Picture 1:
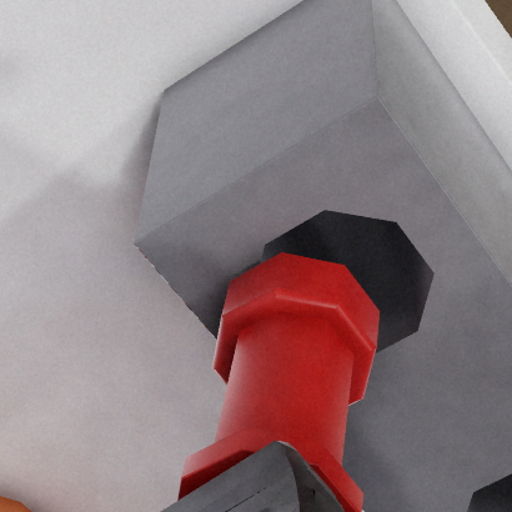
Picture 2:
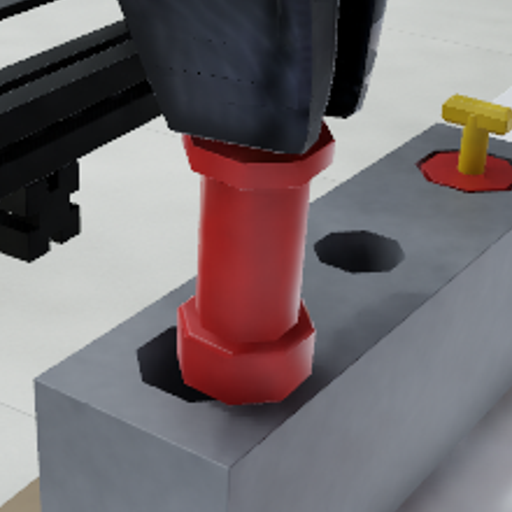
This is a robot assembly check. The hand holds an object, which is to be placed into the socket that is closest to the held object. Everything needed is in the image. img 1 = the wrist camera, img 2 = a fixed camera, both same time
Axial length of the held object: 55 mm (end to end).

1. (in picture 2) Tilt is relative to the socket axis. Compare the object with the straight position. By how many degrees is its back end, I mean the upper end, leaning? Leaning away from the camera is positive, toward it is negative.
-5°

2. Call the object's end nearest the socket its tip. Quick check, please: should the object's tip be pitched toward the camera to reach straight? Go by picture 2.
Yes

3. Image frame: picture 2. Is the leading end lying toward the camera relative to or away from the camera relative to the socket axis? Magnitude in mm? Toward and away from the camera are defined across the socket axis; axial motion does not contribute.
toward, 3.7 mm

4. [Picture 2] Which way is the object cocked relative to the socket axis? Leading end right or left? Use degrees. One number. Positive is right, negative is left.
-1
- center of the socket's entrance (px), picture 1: (342, 288)
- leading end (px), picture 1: (300, 317)
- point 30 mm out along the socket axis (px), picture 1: (346, 437)
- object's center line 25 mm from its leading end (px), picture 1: (279, 438)
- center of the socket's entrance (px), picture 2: (208, 360)
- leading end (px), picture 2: (242, 367)
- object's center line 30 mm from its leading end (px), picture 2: (254, 193)
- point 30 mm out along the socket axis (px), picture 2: (213, 181)
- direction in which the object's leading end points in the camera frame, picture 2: [-0.05, 0.82, 0.57]
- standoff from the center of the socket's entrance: 1.3 mm
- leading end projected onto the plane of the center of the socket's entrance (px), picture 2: (242, 375)
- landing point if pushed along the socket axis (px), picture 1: (300, 311)

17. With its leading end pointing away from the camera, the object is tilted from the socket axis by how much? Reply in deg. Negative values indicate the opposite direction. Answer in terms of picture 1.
1

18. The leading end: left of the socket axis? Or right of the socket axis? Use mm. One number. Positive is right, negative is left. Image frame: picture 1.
-5.4

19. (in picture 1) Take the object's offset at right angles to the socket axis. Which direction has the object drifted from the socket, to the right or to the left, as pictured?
It has drifted to the left.
